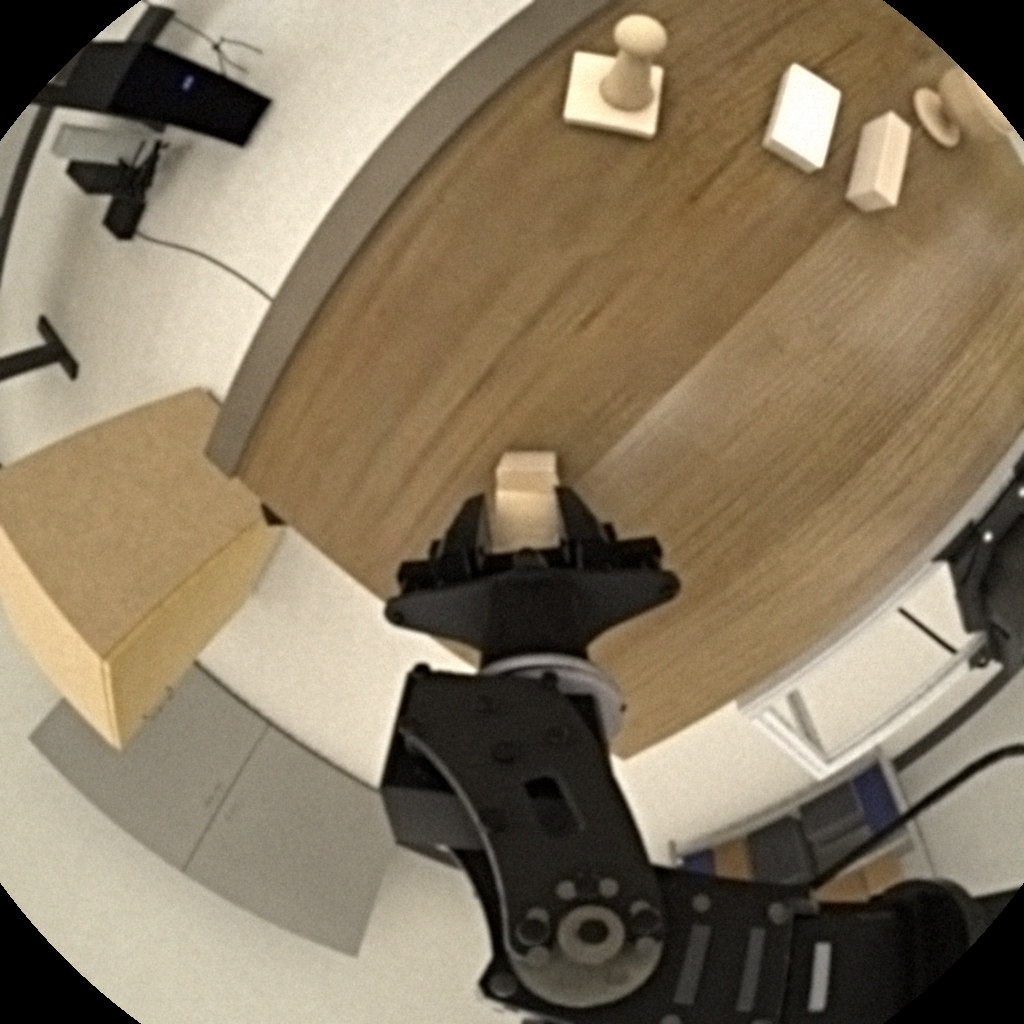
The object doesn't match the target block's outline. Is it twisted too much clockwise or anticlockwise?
clockwise

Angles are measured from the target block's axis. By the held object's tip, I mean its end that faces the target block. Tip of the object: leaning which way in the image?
Left

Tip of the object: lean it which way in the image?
Right

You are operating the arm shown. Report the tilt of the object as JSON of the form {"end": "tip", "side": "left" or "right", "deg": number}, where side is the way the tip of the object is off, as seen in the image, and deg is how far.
{"end": "tip", "side": "left", "deg": 7}

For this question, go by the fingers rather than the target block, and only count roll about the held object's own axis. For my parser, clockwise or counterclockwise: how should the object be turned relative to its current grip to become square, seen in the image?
counterclockwise

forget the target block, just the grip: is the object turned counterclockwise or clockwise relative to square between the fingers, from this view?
clockwise

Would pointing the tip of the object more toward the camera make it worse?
No

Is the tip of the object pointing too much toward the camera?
No
